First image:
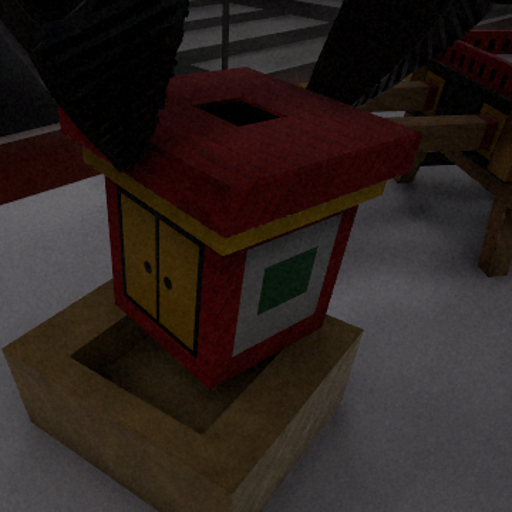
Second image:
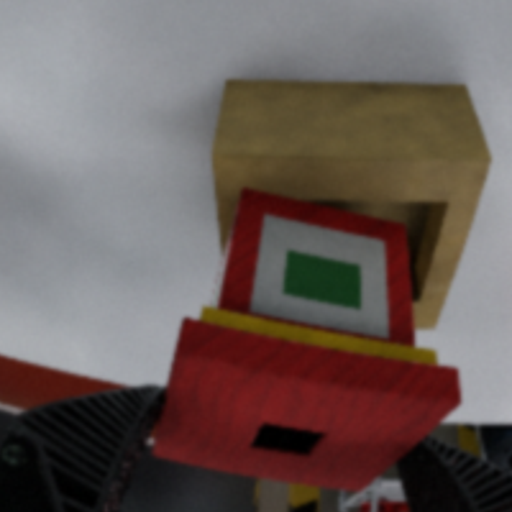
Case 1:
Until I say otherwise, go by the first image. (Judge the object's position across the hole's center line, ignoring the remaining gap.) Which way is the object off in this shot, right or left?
It's off to the right.

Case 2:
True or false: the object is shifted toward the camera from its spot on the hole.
False

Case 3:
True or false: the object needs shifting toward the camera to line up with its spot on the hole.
True

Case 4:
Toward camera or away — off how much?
13.7 mm away from the camera.

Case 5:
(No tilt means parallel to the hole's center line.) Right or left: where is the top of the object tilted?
right

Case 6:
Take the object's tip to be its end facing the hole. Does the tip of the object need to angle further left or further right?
Further right

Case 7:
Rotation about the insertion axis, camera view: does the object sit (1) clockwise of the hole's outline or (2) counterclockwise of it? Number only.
1
